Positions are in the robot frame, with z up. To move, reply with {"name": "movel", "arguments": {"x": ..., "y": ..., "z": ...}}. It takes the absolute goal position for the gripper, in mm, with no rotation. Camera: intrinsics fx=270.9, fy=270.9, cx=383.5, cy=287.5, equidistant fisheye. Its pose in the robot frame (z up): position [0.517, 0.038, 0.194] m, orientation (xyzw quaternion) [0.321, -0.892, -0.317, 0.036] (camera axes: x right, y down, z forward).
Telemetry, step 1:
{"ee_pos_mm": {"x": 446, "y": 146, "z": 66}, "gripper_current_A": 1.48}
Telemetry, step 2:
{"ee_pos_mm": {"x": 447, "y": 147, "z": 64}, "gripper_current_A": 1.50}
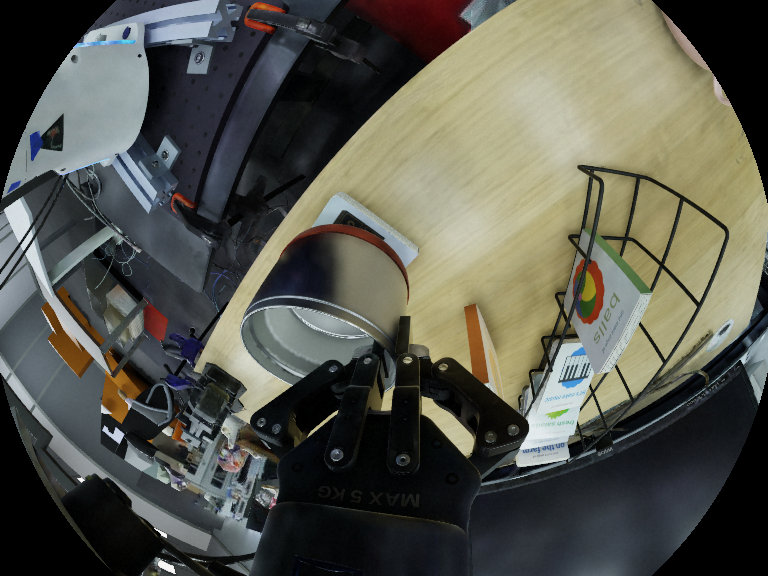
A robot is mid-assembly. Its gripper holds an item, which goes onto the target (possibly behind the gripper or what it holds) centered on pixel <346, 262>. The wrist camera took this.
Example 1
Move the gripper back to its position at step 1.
{"name": "movel", "arguments": {"x": 446, "y": 146, "z": 66}}
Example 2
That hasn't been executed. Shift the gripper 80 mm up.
{"name": "movel", "arguments": {"x": 447, "y": 147, "z": 144}}
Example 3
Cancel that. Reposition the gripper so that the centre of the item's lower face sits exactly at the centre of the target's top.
{"name": "movel", "arguments": {"x": 452, "y": 144, "z": 44}}
